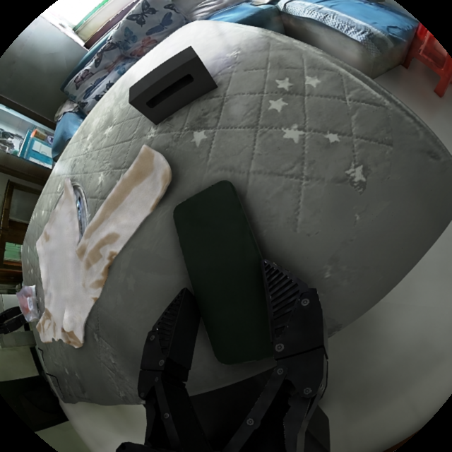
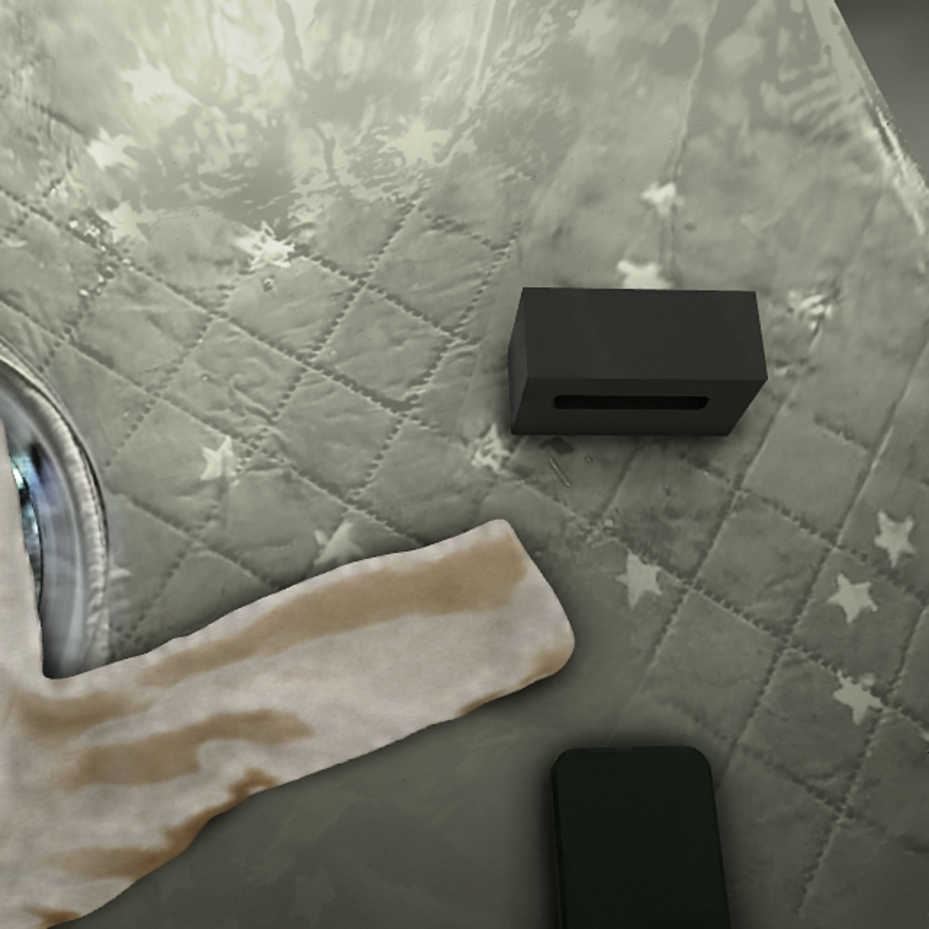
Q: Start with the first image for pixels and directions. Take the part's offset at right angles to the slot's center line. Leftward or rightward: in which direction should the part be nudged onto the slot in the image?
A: Leftward
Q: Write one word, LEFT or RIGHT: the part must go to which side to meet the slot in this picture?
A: LEFT
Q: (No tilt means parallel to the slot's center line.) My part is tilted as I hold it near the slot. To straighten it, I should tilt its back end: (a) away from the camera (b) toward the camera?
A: a
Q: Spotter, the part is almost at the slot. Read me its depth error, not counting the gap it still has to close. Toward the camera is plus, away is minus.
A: -26.1 mm
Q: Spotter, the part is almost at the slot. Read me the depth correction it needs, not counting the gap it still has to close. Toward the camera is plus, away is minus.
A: +26.1 mm
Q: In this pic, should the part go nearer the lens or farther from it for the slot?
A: Nearer
